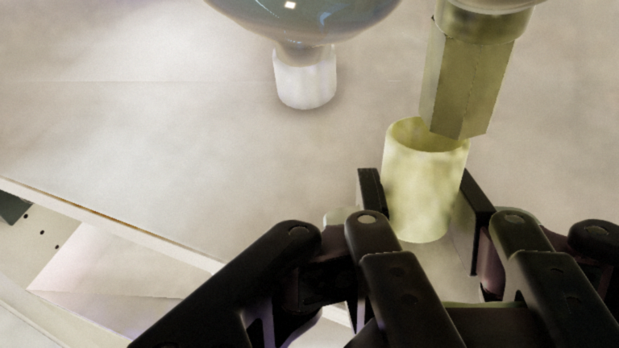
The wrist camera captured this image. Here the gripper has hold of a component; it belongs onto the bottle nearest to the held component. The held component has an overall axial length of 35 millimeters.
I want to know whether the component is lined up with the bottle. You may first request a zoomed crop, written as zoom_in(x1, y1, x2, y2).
zoom_in(360, 40, 550, 230)
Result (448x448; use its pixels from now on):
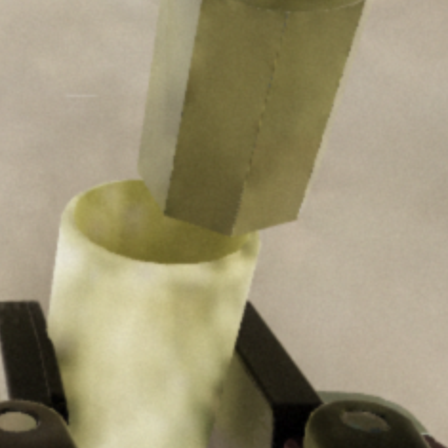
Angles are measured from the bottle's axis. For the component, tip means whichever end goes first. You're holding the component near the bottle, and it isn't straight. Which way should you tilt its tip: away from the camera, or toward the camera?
toward
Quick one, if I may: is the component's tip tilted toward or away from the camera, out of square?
Away
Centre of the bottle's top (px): (226, 173)
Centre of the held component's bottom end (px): (160, 219)
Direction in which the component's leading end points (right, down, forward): [-0.01, -0.82, -0.57]
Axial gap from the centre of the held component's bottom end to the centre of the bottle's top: 9.0 mm
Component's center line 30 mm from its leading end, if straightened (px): (136, 358)
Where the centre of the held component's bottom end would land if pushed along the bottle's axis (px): (169, 168)
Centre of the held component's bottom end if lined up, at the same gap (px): (214, 225)
